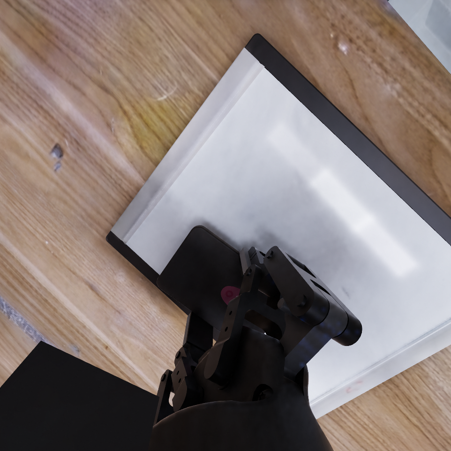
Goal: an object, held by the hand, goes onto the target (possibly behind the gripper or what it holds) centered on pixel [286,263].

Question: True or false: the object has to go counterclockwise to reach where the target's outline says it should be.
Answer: False.
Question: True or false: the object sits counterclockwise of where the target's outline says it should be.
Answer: True.
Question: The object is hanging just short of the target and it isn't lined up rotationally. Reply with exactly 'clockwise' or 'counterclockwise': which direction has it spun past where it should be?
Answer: counterclockwise
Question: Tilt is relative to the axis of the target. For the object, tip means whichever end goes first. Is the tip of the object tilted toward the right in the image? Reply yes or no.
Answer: no
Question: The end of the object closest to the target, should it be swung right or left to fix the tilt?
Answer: It should be swung right.
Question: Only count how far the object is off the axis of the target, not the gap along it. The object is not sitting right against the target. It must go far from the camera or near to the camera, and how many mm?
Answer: Near to the camera, by 17.9 mm.
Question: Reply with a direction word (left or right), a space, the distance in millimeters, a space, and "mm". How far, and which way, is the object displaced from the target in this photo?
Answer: left 48.5 mm
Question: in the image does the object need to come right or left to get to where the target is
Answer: right
